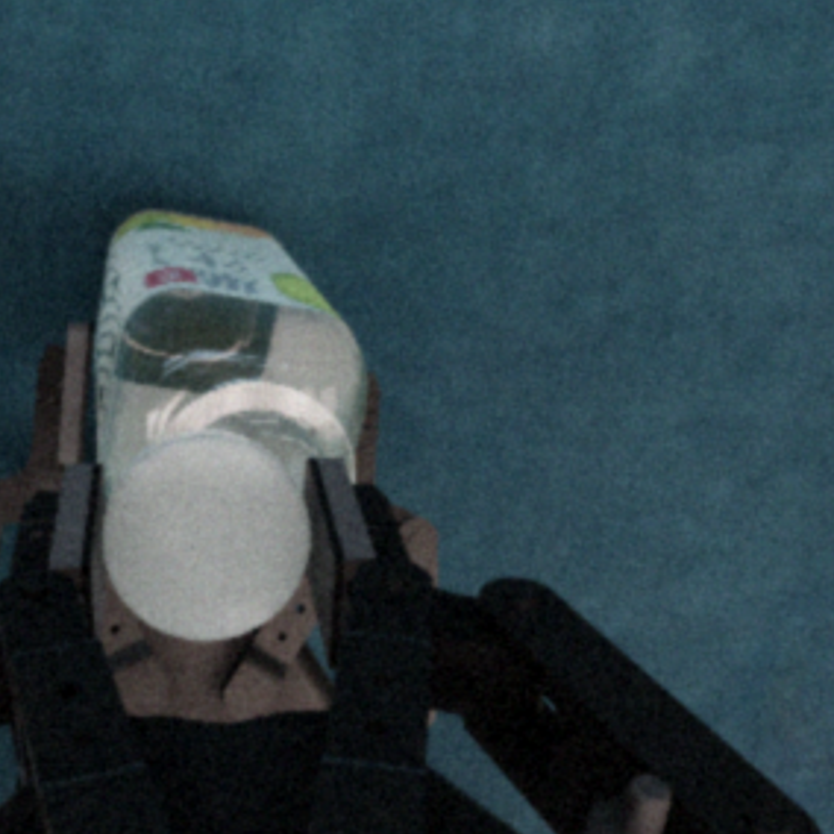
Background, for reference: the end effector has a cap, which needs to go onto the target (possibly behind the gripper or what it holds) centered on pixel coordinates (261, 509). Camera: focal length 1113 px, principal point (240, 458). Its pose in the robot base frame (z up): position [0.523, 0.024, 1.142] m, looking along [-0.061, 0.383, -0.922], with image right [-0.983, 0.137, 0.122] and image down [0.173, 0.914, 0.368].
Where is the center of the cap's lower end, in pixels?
(204, 528)
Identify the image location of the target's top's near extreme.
(242, 435)
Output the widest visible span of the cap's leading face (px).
202
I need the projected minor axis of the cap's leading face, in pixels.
197
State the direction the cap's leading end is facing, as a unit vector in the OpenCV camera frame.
[-0.07, -0.12, 0.99]
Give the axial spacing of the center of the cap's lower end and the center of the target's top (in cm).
0.6
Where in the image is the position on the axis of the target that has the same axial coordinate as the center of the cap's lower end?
(265, 521)
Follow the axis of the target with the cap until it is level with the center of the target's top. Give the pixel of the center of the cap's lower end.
(202, 516)
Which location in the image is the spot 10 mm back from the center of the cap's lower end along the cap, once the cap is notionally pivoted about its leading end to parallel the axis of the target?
(209, 551)
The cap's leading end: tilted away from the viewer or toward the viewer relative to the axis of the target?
away
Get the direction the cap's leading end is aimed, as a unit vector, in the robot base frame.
[-0.01, 0.26, -0.97]
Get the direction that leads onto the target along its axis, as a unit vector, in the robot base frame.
[0.00, 0.00, -1.00]
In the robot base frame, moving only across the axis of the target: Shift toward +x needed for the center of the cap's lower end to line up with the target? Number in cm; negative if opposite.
-1.2
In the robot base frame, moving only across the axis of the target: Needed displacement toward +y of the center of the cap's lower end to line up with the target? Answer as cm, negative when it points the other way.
+0.1
